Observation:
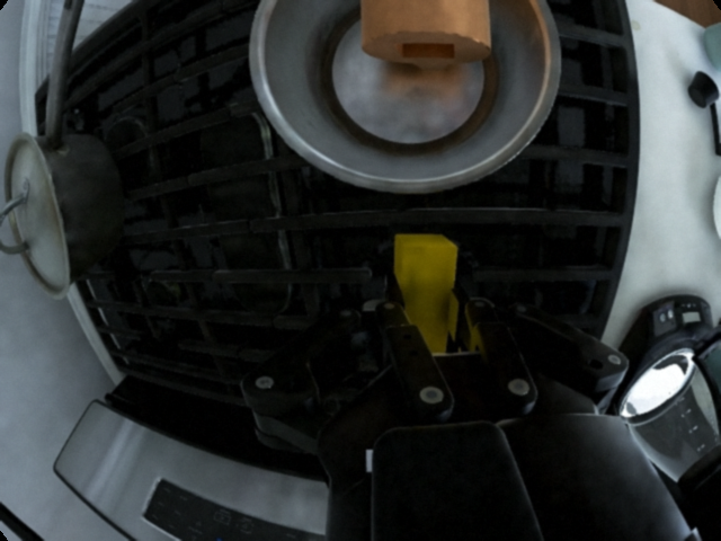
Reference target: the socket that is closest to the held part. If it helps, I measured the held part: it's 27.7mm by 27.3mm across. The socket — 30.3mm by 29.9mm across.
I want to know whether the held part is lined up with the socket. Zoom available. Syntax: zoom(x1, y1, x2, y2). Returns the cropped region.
zoom(180, 0, 620, 440)
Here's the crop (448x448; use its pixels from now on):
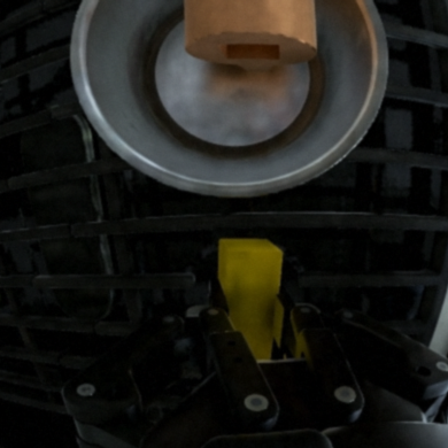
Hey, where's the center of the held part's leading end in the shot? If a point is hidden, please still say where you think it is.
(249, 244)
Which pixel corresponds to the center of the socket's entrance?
(251, 51)
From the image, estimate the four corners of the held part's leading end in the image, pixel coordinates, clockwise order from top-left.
(218, 238), (267, 238), (283, 251), (226, 251)
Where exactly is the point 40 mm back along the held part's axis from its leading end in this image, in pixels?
(244, 316)
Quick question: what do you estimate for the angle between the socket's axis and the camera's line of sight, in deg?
74°
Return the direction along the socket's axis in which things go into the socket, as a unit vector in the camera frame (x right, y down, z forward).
[-0.01, -0.90, -0.43]
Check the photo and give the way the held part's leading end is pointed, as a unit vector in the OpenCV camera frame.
[-0.01, -0.94, -0.33]
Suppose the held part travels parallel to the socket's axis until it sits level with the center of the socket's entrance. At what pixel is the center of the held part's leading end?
(253, 40)
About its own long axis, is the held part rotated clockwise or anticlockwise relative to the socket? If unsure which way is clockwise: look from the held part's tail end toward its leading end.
clockwise
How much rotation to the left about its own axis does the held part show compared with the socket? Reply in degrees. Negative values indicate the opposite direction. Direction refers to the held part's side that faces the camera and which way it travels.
-18
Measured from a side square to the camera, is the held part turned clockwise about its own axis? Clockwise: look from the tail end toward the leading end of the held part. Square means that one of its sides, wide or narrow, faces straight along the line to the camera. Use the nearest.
yes
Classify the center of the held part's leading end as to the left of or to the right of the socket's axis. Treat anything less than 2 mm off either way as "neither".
neither
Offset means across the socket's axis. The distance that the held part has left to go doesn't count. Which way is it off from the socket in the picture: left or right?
Right
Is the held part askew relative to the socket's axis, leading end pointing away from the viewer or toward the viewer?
away
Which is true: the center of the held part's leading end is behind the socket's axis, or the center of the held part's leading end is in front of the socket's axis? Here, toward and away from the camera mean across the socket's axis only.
in front
